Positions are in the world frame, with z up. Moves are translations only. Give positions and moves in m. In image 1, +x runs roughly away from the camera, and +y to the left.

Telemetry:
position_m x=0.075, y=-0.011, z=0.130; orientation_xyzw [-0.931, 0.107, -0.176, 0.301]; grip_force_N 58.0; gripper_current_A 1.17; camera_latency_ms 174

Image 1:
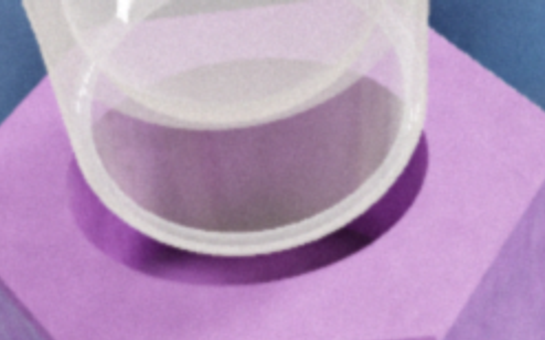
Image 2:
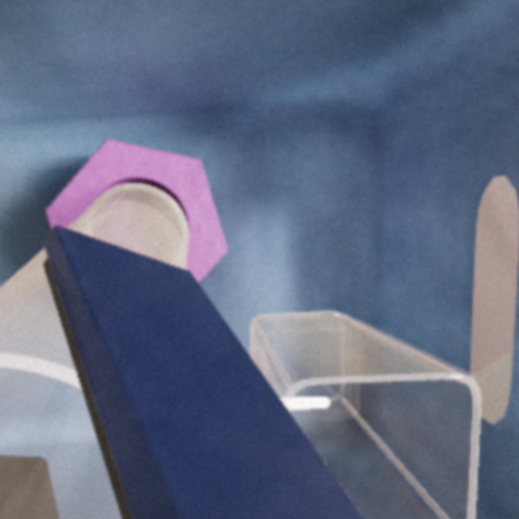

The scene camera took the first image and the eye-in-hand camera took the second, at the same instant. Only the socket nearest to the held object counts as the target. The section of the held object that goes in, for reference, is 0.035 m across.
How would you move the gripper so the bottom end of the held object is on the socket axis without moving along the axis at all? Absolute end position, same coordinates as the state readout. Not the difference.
x=0.075, y=-0.010, z=0.130
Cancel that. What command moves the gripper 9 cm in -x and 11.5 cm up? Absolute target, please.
x=-0.015, y=-0.011, z=0.245
